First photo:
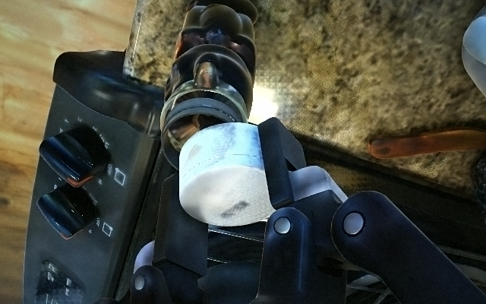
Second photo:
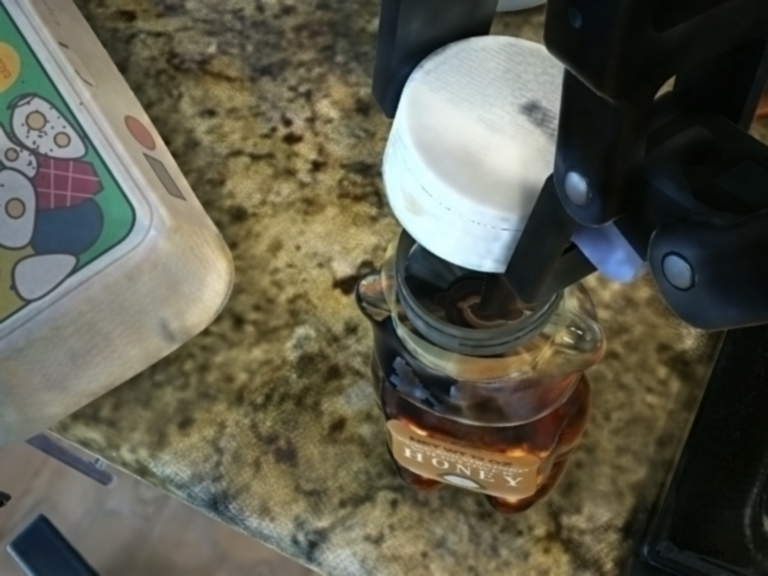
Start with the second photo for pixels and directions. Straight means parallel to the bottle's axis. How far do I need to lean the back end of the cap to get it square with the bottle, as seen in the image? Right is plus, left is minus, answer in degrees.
-13°
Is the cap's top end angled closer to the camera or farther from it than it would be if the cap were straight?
It's angled farther from the camera.
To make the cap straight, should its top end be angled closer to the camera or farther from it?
It should be angled closer to the camera.
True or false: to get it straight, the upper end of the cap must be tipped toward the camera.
True
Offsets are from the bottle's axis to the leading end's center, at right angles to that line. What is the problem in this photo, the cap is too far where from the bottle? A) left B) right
B
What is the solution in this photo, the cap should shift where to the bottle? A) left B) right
A
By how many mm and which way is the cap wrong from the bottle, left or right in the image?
0.9 mm right
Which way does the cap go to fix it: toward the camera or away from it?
Toward the camera, 12.5 mm.
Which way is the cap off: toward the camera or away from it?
Away from the camera, 12.5 mm.
